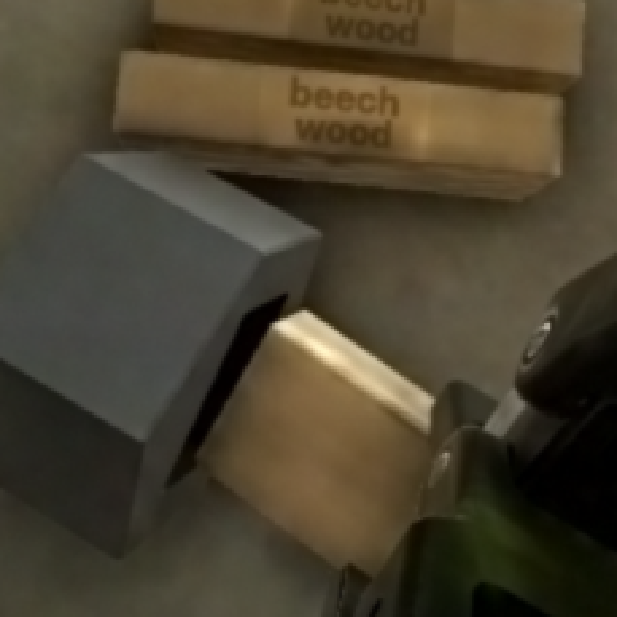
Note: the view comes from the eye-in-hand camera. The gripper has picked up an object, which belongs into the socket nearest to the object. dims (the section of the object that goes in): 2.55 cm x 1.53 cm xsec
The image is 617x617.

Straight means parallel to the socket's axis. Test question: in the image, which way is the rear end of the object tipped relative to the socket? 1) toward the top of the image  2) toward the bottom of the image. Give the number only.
2
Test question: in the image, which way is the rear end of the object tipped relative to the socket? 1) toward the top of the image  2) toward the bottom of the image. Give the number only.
2
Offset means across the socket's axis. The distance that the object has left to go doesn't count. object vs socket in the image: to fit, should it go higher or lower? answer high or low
low
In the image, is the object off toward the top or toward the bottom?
Top
